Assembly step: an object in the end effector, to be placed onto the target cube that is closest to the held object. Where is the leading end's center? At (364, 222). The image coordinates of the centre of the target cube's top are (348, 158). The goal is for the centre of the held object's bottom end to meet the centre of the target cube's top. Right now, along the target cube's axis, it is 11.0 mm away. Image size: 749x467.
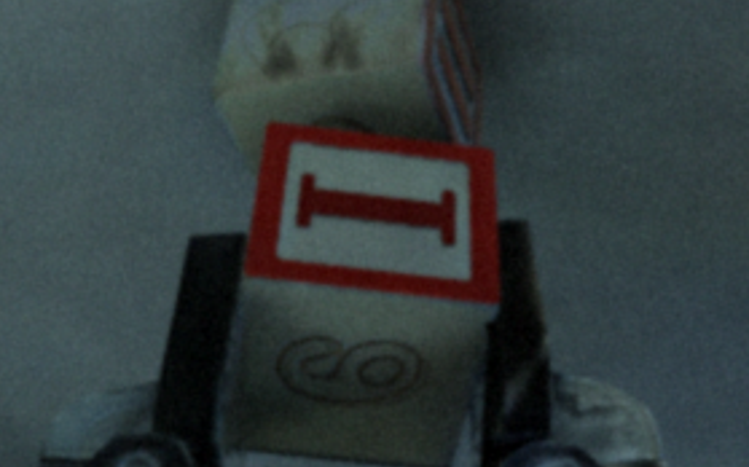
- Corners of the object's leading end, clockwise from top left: (267, 116), (494, 148), (450, 316), (244, 290)
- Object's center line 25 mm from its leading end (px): (358, 355)
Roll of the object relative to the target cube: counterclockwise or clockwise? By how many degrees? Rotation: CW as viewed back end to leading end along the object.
Clockwise, 25°
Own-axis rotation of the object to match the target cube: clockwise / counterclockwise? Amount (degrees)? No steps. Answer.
Counterclockwise, 25°
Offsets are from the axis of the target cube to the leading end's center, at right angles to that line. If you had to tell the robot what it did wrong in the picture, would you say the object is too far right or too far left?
I'd say it's too far right.
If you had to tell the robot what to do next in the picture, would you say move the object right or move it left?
I'd say move it left.
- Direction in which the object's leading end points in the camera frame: [0.01, -0.65, 0.76]
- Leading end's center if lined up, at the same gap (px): (341, 215)
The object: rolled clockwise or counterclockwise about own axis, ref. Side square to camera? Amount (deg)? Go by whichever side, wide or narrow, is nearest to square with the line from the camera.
Clockwise, 7°
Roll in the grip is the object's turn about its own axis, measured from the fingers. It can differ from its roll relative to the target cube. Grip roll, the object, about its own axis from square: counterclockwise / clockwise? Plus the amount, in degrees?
Clockwise, 9°
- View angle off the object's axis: 41°
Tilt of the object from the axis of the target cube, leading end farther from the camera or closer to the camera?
Farther
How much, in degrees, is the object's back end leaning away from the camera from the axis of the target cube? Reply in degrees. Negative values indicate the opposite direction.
-6
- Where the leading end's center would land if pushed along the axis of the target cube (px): (370, 166)
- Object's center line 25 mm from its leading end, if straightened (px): (346, 368)
